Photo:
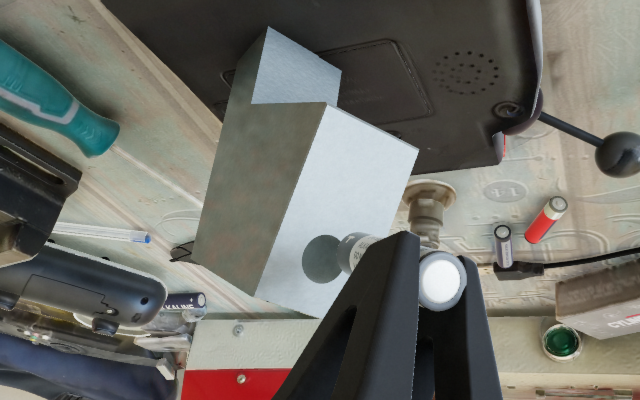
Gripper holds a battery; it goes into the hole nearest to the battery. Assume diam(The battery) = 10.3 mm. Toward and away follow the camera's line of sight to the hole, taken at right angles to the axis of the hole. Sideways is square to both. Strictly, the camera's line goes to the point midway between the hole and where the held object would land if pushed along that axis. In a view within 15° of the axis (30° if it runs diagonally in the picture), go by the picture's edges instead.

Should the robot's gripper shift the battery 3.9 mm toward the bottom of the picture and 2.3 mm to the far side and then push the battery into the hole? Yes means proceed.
No. Swing the battery's tail end 13° to the far side, pivoting on its leading end. Then make that move, and slide it straight in.
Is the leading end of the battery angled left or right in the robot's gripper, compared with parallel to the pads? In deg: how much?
0°
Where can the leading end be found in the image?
x=355, y=253
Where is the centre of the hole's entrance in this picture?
x=324, y=259
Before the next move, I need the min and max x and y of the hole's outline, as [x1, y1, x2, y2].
[301, 234, 345, 283]
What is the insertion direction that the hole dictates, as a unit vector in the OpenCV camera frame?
[-0.46, -0.11, 0.88]
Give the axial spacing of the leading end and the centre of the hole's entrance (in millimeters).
16.2
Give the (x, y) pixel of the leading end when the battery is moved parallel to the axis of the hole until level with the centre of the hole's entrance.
x=322, y=241
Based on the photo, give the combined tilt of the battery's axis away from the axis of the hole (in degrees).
13
